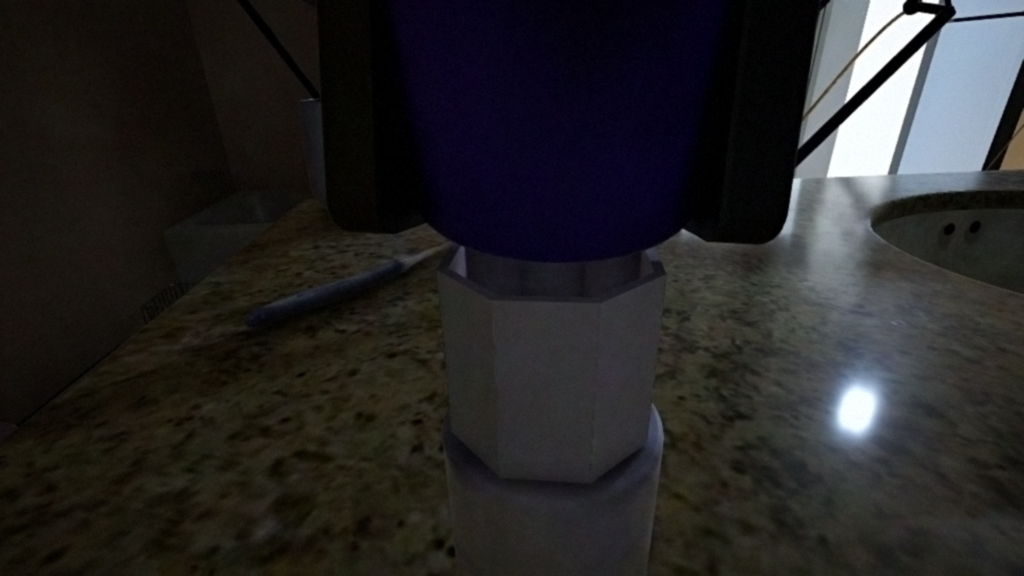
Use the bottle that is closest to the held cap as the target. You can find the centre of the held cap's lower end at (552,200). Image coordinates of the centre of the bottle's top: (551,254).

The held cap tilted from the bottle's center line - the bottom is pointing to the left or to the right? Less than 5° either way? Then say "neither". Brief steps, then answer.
Bottom at (552,200)
20 mm back along its center line: (558,35)
If it were straight, that would be at (554,34)
The difference has a component of 4.1 px to the right
At about 8.72 px/mm, that's 4.1 / 8.72 = 0.5 mm
Its upper end leans asin(0.5 / 20) = 1° that way, so its bottom points to the left
=> neither
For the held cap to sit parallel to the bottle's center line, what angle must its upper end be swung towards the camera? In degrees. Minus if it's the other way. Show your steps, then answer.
If it were straight, the held cap would be seen about 76° from end-on
It's seen about 65° from end-on
Its upper end leans 76 - 65 = 11° nearer to the camera, so its bottom points further from the camera
=> -11
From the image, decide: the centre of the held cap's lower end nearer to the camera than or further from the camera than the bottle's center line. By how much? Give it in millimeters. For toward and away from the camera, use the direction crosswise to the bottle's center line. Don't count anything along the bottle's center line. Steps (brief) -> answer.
Bottom at (552,200), bottle at (551,254)
Gap along the axis ≈ 7.1 mm
Pushed straight on, it lands at (552,249)
Its miss has a component of 4.6 px further from the camera
Scale that way ≈ 2.5 px/mm
Offset = 4.6 / 2.5 = 1.8 mm
=> 1.8 mm further
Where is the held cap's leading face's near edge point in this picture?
(551,273)
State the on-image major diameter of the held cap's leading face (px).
274
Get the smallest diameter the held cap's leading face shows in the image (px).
118
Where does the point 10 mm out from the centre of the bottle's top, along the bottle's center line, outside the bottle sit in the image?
(552,182)
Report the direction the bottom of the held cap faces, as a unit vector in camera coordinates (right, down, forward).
[0.01, 0.82, 0.57]
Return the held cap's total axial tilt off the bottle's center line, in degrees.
10
